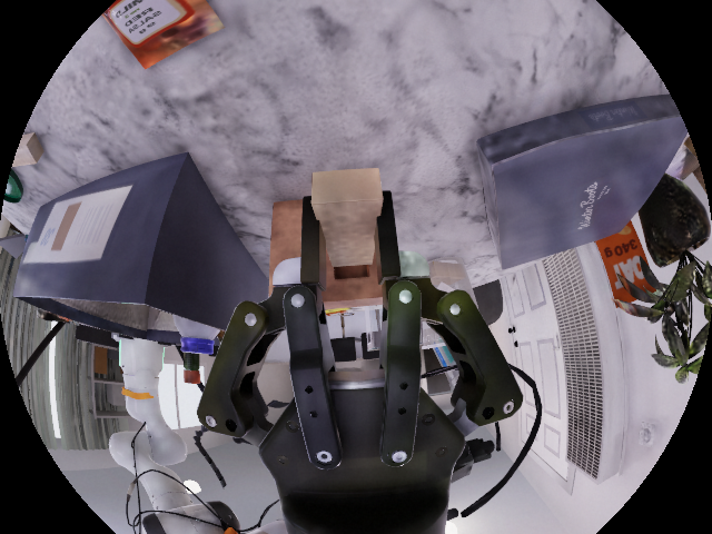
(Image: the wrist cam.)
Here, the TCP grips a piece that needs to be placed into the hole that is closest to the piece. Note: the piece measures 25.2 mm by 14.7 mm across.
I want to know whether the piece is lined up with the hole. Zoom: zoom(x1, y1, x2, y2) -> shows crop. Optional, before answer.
zoom(240, 120, 440, 320)
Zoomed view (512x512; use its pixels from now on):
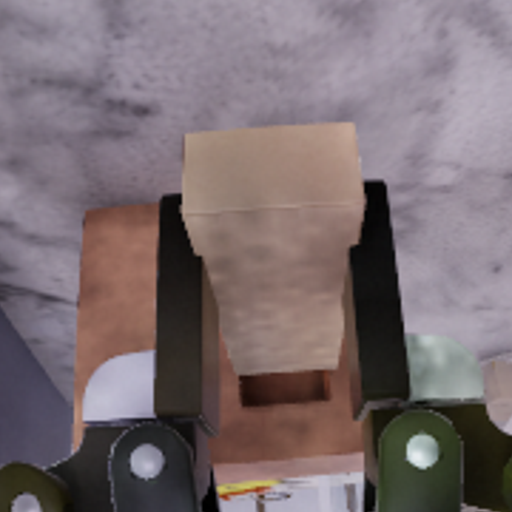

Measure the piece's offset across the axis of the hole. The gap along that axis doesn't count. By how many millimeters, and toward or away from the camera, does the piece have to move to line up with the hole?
7.5 mm away from the camera.

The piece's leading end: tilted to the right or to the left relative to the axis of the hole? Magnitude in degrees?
3° right

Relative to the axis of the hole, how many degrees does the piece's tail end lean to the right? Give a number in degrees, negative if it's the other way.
-3

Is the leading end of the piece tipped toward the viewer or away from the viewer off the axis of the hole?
Away

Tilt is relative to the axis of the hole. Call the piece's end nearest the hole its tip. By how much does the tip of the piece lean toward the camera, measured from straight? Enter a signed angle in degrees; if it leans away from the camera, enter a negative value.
-5°
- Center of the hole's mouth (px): [283, 377]
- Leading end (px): [284, 344]
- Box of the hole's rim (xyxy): [237, 348, 332, 407]
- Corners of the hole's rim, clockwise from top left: [237, 354], [325, 348], [332, 400], [240, 407]
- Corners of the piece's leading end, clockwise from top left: [233, 320], [332, 314], [337, 369], [235, 376]
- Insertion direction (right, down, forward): [-0.05, 0.37, 0.93]
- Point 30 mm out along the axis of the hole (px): [287, 337]
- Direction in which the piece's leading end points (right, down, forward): [0.01, 0.29, 0.96]
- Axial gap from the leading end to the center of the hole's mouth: 41.7 mm
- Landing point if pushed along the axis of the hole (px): [280, 399]
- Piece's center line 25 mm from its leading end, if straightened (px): [288, 296]
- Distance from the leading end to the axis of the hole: 7.6 mm
